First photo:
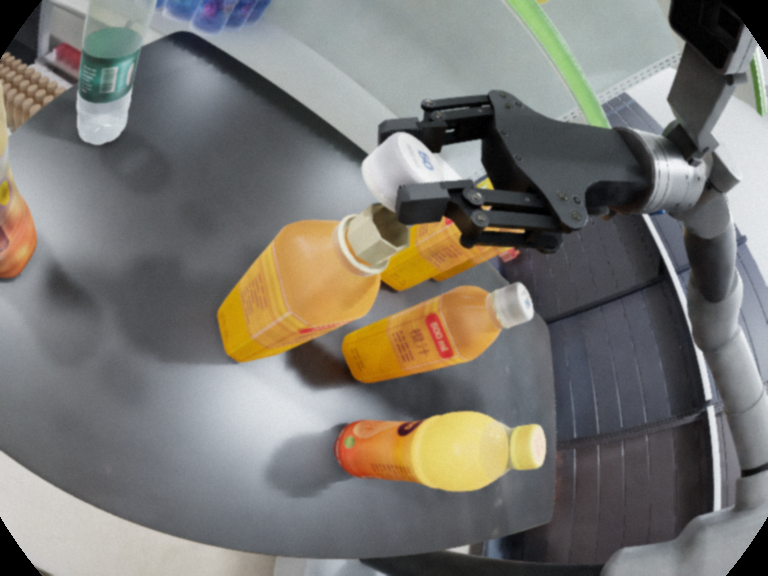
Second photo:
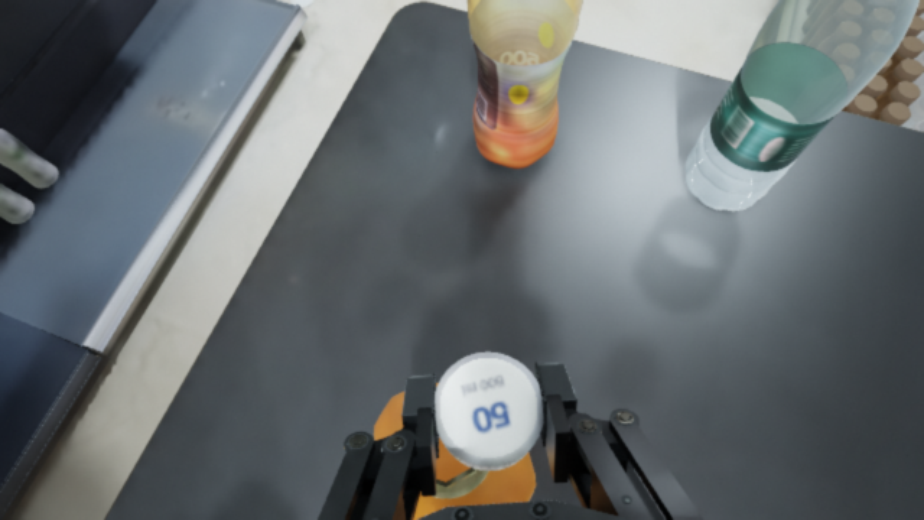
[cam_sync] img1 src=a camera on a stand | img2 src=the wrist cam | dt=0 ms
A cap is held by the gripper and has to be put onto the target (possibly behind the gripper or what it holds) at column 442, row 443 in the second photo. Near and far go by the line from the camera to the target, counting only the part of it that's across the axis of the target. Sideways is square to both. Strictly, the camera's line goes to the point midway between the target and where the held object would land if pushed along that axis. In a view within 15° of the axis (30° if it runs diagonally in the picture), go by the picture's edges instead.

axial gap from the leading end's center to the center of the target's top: 9.4 mm
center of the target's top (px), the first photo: (391, 225)
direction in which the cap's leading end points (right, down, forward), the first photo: [-0.66, 0.35, 0.67]
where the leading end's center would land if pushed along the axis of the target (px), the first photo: (375, 195)

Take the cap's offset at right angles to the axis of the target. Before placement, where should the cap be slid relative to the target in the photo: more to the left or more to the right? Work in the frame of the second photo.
It should be slid more to the left.

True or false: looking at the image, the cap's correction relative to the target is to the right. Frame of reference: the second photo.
False
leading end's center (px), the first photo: (389, 184)
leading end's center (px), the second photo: (488, 416)

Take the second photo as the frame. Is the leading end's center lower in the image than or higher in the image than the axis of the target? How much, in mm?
7.2 mm higher

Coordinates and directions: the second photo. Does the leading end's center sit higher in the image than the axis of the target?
yes
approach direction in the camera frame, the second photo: [0.04, 0.39, 0.92]
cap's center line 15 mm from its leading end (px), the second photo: (488, 409)
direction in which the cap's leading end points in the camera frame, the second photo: [0.04, 0.39, 0.92]
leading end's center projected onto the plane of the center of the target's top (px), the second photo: (488, 420)
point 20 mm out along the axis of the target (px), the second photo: (437, 437)
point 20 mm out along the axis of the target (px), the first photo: (422, 203)
